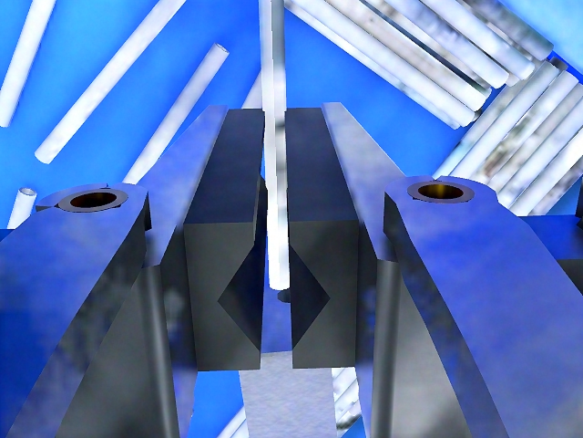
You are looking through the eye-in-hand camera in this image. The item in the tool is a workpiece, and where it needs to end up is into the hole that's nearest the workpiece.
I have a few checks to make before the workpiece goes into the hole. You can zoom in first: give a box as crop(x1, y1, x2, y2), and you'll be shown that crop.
crop(190, 170, 350, 330)
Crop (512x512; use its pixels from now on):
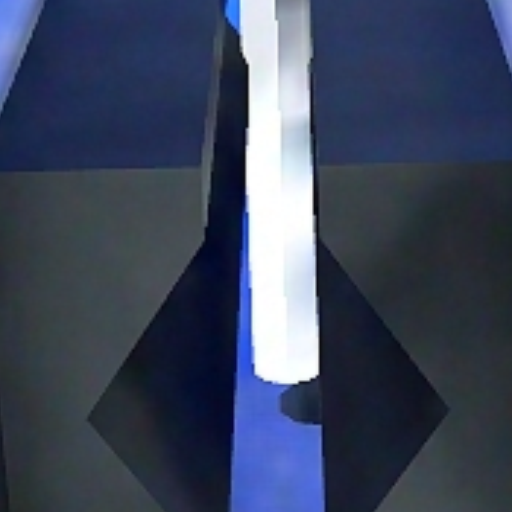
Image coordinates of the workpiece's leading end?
(288,366)
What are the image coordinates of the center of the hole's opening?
(328,398)
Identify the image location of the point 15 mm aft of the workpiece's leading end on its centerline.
(281,172)
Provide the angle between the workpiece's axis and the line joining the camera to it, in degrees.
62
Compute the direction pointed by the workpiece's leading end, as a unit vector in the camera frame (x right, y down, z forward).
[0.02, 0.93, 0.37]
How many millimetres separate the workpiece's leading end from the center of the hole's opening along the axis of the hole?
3.2 mm
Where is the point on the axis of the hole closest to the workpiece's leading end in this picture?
(323,360)
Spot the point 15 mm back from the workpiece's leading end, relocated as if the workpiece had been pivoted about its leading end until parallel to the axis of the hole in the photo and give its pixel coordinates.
(265,176)
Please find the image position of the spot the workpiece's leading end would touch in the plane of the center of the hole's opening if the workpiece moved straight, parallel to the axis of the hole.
(292,404)
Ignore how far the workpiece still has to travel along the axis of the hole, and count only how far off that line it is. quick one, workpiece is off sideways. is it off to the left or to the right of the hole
to the left
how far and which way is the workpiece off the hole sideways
2.6 mm left
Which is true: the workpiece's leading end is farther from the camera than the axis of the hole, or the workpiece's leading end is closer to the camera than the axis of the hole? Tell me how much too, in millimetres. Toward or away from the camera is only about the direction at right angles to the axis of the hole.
0.3 mm closer
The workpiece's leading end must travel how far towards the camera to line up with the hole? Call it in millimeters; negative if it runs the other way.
-0.3
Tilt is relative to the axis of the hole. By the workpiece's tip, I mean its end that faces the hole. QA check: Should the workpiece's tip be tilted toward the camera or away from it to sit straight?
The tip should be tilted 2° away from the camera.
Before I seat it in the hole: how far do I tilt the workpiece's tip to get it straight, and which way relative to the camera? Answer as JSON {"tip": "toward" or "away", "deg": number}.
{"tip": "away", "deg": 2}
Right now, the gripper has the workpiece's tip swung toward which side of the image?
Left
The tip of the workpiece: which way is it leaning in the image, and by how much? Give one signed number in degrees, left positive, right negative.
4°
